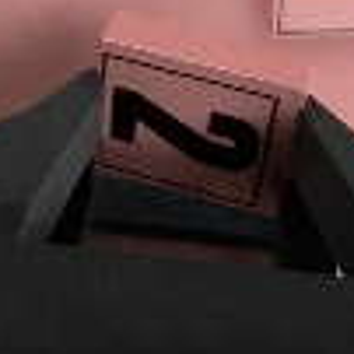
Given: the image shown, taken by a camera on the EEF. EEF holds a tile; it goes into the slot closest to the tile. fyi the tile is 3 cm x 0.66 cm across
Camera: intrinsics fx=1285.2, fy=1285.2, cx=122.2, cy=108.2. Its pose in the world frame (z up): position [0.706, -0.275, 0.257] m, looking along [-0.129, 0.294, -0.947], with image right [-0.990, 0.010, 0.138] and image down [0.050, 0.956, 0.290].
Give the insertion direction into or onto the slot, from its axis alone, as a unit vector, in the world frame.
[0.00, 0.84, -0.54]

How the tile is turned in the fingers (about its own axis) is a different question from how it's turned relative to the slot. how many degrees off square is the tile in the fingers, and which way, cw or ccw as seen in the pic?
11° cw

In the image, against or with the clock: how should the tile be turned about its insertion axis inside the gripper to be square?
against the clock

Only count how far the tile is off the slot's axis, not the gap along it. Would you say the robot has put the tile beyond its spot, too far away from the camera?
Yes

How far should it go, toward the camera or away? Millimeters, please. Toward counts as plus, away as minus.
+2 mm

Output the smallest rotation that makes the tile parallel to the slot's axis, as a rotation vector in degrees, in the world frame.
[-1, 0, 0]

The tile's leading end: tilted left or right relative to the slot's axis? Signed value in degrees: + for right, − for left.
1

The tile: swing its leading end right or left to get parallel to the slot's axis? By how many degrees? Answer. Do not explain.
1° left

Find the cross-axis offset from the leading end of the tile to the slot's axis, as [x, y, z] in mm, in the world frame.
[1.0, 1.1, 1.6]

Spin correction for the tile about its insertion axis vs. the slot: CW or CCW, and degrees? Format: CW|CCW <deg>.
CCW 11

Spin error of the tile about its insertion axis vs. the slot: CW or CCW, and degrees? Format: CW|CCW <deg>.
CW 11
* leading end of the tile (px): [187, 177]
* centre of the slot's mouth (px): [179, 213]
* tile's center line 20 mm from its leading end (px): [200, 94]
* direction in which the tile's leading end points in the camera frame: [-0.06, 0.65, 0.76]
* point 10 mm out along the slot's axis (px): [185, 175]
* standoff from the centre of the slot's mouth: 7 mm
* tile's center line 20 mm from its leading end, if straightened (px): [202, 95]
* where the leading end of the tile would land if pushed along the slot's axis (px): [183, 202]
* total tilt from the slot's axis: 1°
